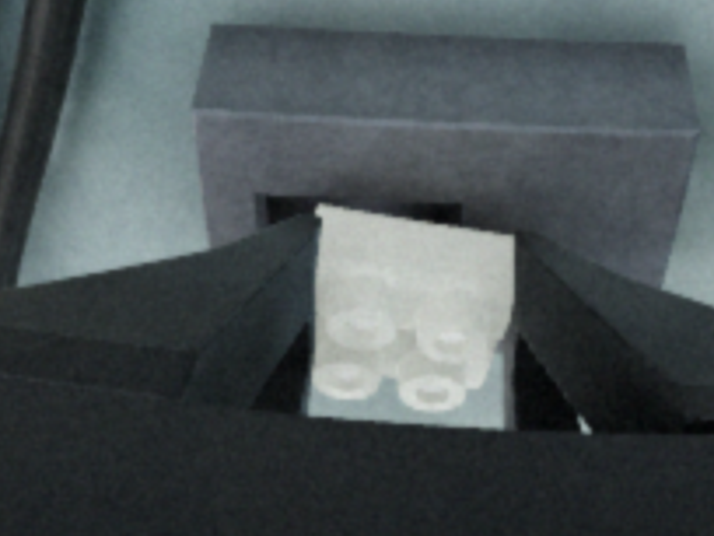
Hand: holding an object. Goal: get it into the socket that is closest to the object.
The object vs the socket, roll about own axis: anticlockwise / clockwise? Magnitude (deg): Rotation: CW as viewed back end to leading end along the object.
clockwise, 10 degrees

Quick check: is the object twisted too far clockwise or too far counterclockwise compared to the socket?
clockwise

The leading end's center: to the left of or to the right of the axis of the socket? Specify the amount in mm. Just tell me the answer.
right, 5.3 mm

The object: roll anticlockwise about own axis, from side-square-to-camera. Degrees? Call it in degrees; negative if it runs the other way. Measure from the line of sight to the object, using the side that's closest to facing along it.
-10
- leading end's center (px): (402, 267)
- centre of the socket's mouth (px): (359, 260)
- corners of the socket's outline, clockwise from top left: (253, 193), (466, 204), (457, 318), (263, 308)
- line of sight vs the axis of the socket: 50 degrees
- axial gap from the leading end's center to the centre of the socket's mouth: 1.0 mm
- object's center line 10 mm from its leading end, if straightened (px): (399, 331)
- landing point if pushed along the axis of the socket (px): (402, 260)
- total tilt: 1 degree
